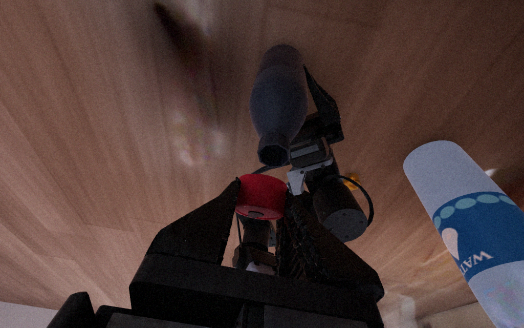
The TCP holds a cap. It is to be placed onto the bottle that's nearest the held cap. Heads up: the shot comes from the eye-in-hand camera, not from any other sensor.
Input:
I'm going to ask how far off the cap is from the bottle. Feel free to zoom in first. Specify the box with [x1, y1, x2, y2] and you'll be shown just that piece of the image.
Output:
[190, 110, 330, 250]
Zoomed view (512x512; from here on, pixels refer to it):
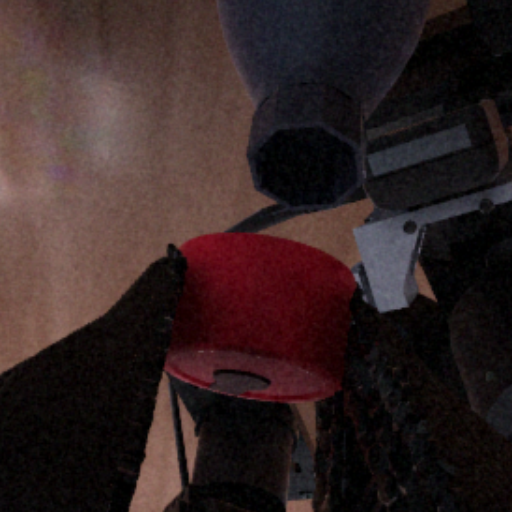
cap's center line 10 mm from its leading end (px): [255, 325]
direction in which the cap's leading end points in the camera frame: [0.16, -0.88, 0.45]
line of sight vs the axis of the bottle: 40°
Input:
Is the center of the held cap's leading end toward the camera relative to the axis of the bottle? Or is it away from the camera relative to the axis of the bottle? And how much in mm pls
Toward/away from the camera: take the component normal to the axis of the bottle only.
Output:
10.2 mm toward
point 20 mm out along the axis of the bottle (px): [300, 232]
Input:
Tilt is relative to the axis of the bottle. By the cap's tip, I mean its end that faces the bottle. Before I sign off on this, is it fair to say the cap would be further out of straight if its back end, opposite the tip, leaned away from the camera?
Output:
Yes
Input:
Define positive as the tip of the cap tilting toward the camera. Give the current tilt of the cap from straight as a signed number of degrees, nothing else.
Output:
21
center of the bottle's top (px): [305, 168]
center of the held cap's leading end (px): [265, 270]
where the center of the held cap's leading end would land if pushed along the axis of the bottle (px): [283, 128]
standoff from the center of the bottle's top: 40.6 mm
